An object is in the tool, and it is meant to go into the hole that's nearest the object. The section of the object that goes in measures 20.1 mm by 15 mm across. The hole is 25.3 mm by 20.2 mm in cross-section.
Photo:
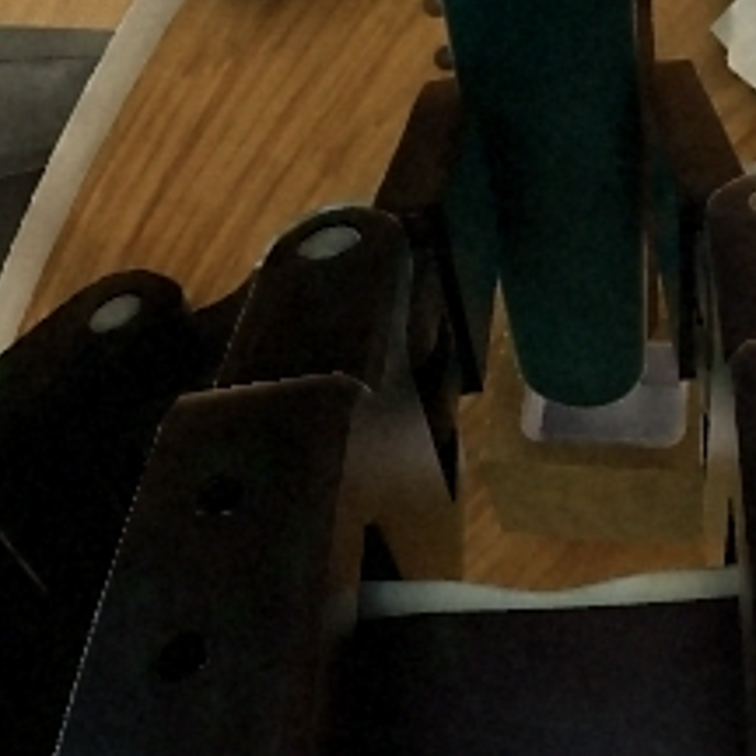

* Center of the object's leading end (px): (587, 378)
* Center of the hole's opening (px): (606, 389)
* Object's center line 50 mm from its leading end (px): (554, 120)
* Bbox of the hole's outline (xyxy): [524, 341, 681, 442]
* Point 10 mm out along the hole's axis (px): (603, 352)
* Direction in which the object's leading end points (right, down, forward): [0.11, 0.62, 0.77]
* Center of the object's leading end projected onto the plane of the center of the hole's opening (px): (589, 393)
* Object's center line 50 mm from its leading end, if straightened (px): (560, 129)
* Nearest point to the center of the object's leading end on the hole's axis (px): (605, 375)
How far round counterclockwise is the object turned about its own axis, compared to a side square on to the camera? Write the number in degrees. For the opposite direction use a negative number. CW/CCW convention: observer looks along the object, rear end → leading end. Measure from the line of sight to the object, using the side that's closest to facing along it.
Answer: -9
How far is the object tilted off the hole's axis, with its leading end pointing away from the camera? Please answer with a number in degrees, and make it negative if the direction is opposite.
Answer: -2
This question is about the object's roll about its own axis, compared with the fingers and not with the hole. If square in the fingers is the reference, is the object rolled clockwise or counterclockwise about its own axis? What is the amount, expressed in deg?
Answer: Clockwise, 6°
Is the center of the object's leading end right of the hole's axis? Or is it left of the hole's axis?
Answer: Left
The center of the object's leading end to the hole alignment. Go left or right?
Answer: Right
